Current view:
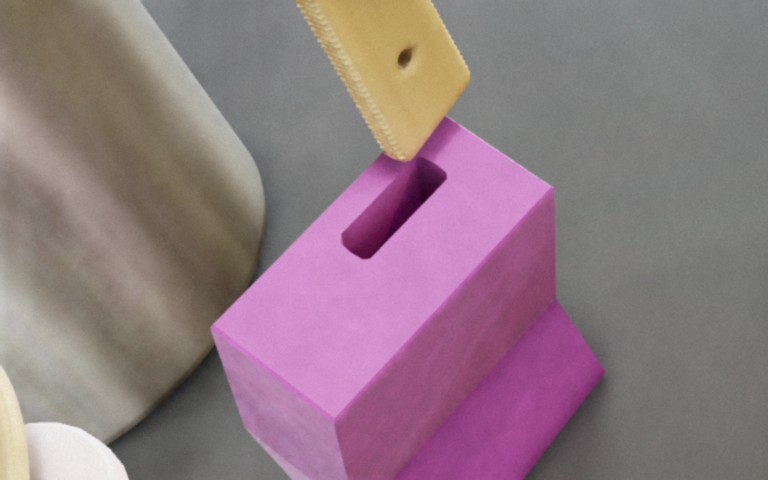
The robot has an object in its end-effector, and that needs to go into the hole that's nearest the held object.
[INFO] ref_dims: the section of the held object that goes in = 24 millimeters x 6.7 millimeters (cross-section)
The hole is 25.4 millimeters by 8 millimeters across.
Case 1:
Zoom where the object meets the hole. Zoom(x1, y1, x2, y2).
zoom(200, 0, 650, 450)
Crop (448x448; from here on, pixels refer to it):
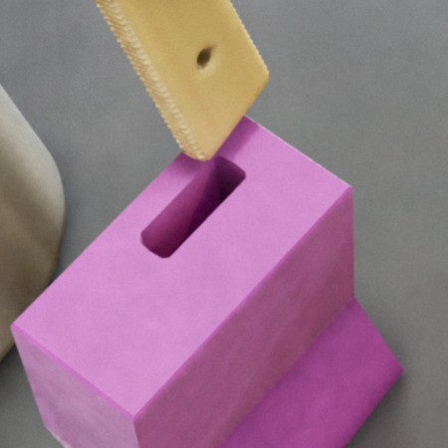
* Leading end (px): (230, 119)
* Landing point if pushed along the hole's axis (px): (232, 134)
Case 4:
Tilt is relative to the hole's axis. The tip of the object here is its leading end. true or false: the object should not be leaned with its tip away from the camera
false
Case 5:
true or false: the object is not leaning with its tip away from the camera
true
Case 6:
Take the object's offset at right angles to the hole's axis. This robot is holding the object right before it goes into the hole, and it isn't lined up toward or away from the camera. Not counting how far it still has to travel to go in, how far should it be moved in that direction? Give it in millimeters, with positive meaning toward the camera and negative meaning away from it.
+15.4 mm
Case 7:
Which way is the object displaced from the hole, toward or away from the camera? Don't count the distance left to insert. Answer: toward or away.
away
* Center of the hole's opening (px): (192, 206)
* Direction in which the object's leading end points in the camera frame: [0.35, 0.53, 0.77]
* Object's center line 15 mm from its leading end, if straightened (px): (226, 75)
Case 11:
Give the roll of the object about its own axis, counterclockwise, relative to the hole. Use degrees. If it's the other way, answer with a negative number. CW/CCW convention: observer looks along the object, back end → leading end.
5
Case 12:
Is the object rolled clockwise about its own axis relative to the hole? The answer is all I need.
No
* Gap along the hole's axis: 5.6 mm
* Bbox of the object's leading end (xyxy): [192, 74, 269, 163]
